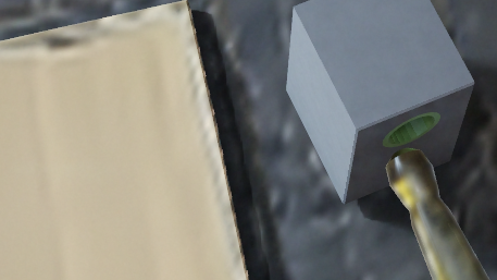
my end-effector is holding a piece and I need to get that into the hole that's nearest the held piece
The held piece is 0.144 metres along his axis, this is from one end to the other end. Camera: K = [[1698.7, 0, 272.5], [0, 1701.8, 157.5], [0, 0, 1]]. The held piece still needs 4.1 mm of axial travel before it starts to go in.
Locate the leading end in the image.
[400, 152]

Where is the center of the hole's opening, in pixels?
[411, 130]

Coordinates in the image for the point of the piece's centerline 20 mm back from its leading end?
[434, 227]

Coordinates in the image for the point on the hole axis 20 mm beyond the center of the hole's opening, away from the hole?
[449, 201]

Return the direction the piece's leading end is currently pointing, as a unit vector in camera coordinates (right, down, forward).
[-0.37, -0.88, 0.31]

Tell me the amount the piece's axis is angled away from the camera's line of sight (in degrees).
74

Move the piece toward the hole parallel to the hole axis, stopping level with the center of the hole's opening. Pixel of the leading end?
[393, 137]

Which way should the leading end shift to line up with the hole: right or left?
right

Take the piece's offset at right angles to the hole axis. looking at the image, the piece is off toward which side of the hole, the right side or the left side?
the left side

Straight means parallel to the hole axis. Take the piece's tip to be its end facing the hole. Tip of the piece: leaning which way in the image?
Right

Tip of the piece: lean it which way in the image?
Left
